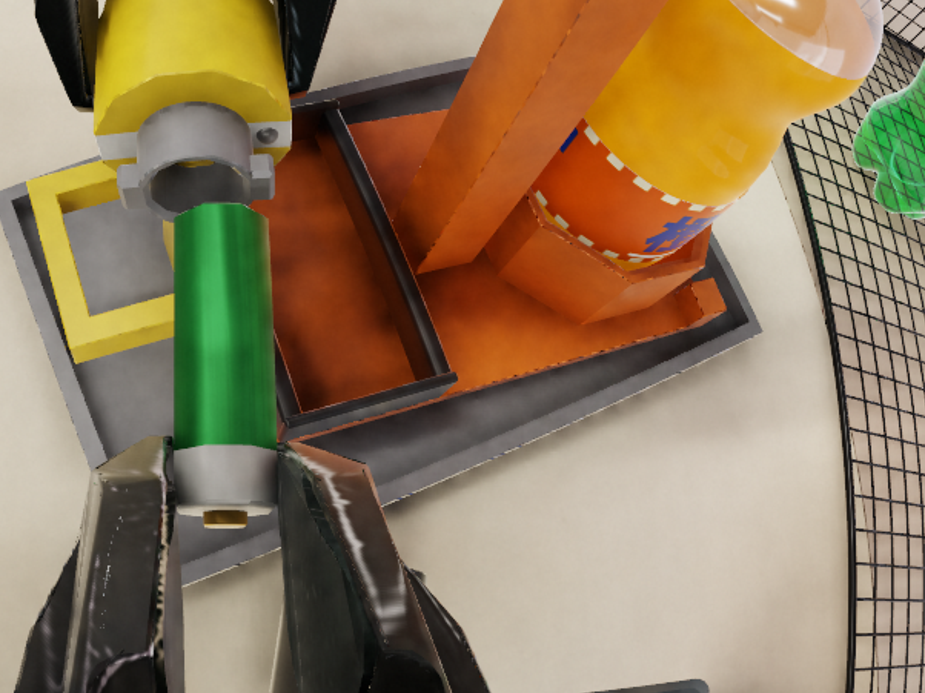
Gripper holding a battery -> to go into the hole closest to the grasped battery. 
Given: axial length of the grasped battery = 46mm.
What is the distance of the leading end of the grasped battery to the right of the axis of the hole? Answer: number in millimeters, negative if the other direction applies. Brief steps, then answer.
Leading end at (220, 222), hole at (196, 193)
Gap along the axis ≈ 10.7 mm
Pushed straight in, it lands at (216, 168)
Its miss has a component of 21.2 px right
Scale that way ≈ 6.16 px/mm
Offset = 21.2 / 6.16 = 3.4 mm
Final answer: 3.4
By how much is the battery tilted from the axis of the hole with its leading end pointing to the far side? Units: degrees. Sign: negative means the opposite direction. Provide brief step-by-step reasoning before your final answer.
If it were straight, the battery would be seen about 56° from end-on
It's seen about 62° from end-on
Its tail end leans 62 - 56 = 6° to the far side, so its leading end points to the near side
Final answer: -6
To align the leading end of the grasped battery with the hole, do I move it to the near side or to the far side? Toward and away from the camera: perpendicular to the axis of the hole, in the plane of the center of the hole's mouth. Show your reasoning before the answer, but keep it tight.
Leading end at (220, 222), hole at (196, 193)
Gap along the axis ≈ 10.7 mm
Pushed straight in, it lands at (216, 168)
Its miss has a component of 24.0 px to the near side
Scale that way ≈ 3.65 px/mm
Offset = 24.0 / 3.65 = 6.6 mm
Final answer: Far side
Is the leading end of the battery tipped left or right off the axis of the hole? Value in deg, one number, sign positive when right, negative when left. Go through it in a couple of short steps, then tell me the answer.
Leading end at (220, 222)
30 mm back along its center line: (224, 412)
If it were straight, that would be at (230, 405)
The difference has a component of 6.4 px left
At about 7.22 px/mm, that's 6.4 / 7.22 = 0.9 mm
Its tail end leans asin(0.9 / 30) = 2° that way, so its leading end points right
Final answer: 2
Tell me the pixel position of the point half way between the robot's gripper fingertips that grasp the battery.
(223, 458)
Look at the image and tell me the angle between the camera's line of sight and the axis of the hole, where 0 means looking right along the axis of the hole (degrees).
54
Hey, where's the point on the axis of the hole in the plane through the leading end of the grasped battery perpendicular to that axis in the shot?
(199, 246)
